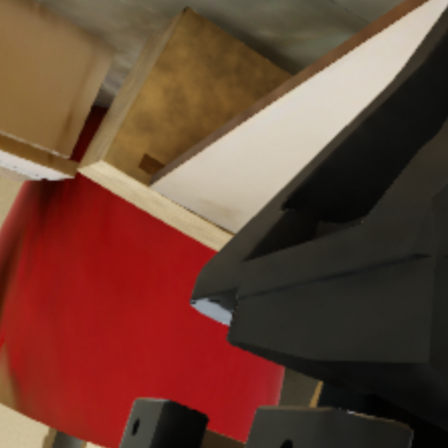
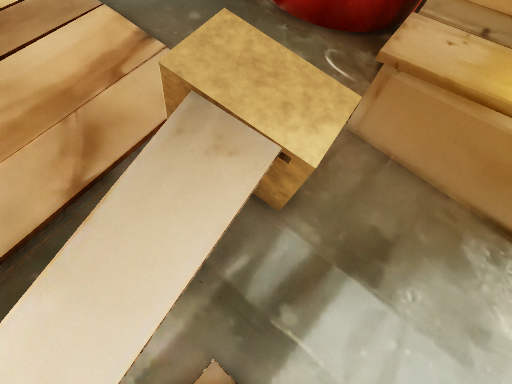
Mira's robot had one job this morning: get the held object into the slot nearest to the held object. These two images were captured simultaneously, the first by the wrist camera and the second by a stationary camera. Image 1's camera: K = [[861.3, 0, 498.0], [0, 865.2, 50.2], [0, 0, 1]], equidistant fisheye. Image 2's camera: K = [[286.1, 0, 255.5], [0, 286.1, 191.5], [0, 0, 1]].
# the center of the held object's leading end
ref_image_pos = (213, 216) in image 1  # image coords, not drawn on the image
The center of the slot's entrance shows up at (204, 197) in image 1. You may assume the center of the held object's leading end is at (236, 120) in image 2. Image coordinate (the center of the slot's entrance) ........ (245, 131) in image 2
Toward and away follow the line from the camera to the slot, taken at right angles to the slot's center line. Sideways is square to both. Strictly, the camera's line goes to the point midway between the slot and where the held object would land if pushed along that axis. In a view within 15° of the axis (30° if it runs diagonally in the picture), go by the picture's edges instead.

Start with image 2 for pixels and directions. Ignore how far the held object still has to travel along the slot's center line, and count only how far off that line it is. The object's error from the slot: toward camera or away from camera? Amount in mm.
Toward camera, 2.5 mm.

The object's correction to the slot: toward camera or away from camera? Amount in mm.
Away from camera, 2.5 mm.

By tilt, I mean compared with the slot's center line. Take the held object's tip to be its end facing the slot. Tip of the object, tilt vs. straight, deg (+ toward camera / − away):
9°

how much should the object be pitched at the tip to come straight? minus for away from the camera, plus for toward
-9°

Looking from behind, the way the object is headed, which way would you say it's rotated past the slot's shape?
Counterclockwise.
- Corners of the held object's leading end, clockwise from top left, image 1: (152, 175), (278, 241), (273, 253), (146, 188)
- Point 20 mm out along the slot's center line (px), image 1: (223, 195)
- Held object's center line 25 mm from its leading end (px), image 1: (240, 202)
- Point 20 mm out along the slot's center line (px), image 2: (222, 158)
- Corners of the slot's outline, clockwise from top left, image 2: (202, 97), (291, 158), (288, 163), (202, 105)
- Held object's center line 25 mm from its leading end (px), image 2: (207, 160)
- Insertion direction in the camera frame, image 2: [0.54, -0.73, 0.42]
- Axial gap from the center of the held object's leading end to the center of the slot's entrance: 0.5 mm
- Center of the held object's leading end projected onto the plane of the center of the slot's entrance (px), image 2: (237, 119)
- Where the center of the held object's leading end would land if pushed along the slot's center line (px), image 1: (213, 216)

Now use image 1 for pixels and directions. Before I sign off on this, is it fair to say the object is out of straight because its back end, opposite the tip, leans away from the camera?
Yes
